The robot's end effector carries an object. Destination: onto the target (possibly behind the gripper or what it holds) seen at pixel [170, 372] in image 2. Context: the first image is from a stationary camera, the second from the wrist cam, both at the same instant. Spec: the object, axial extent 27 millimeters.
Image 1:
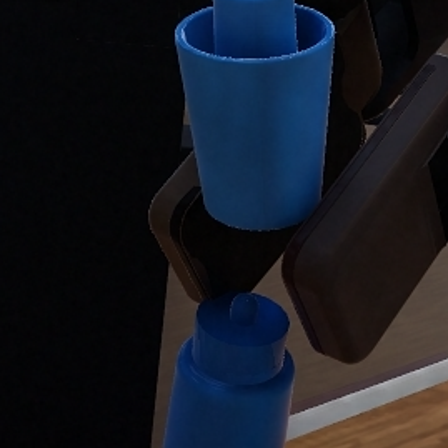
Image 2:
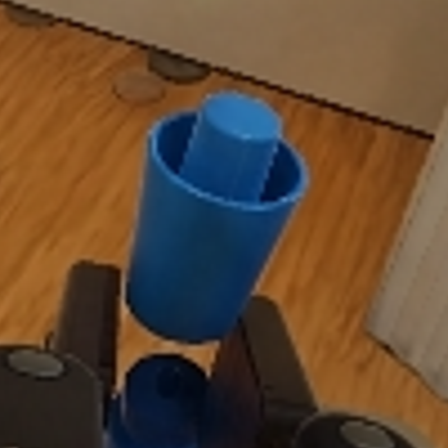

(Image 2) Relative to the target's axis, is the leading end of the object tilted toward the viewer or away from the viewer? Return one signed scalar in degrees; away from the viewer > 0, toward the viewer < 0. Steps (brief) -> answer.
If it were straight, the object would be seen about 42° from end-on
It's seen about 49° from end-on
Its tail end leans 49 - 42 = 7° away from the viewer, so its leading end points toward the viewer
=> -7

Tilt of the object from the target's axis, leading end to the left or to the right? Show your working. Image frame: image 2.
Leading end at [180, 304]
20 mm back along its center line: [223, 172]
If it were straight, that would be at [200, 180]
The difference has a component of 22.1 px to the right
At about 9.25 px/mm, that's 22.1 / 9.25 = 2.4 mm
Its tail end leans asin(2.4 / 20) = 7° that way, so its leading end points to the left
=> Left
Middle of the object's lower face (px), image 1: [262, 200]
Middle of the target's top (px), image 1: [246, 296]
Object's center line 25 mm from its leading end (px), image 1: [254, 3]
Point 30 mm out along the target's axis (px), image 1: [278, 84]
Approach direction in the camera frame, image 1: [-0.17, 0.81, 0.57]
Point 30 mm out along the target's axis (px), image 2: [195, 208]
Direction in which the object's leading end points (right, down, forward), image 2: [-0.23, 0.68, 0.69]
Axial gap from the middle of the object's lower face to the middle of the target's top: 14.3 mm
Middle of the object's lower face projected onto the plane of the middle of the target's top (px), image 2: [169, 374]
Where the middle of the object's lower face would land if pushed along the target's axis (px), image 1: [248, 295]
